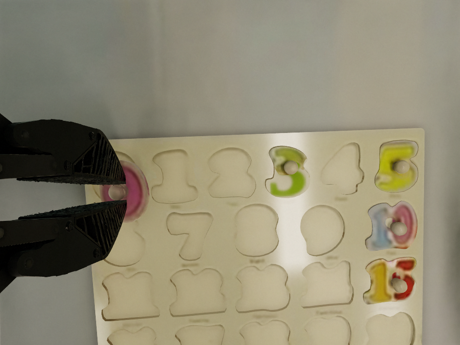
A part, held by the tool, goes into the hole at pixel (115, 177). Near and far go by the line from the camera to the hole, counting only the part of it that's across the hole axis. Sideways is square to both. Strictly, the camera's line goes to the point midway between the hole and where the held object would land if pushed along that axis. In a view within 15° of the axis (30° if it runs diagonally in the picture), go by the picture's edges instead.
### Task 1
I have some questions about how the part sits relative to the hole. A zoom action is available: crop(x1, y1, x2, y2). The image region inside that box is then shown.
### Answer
crop(30, 90, 200, 260)
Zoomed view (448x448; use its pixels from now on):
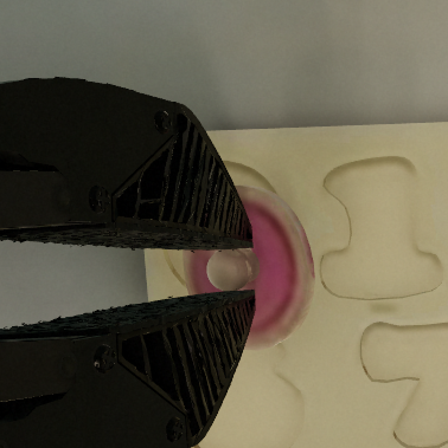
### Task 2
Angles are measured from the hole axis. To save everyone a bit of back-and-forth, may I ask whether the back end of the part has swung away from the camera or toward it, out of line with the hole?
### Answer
Away
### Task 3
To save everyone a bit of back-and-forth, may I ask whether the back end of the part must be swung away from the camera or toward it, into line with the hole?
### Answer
Toward
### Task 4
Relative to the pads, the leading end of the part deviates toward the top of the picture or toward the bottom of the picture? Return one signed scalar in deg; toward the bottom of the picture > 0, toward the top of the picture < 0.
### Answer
-7.4
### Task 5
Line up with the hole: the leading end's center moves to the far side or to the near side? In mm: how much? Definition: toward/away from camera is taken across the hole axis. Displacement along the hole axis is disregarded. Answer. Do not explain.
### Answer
Far side, 15.8 mm
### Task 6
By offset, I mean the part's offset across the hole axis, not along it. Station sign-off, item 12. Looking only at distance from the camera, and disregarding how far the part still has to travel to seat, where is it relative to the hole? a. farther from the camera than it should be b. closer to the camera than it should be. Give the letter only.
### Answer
b
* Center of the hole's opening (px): [224, 231]
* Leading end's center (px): [249, 267]
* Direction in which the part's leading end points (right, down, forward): [0.28, -0.10, 0.95]
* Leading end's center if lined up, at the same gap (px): [177, 245]
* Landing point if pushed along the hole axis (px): [285, 250]
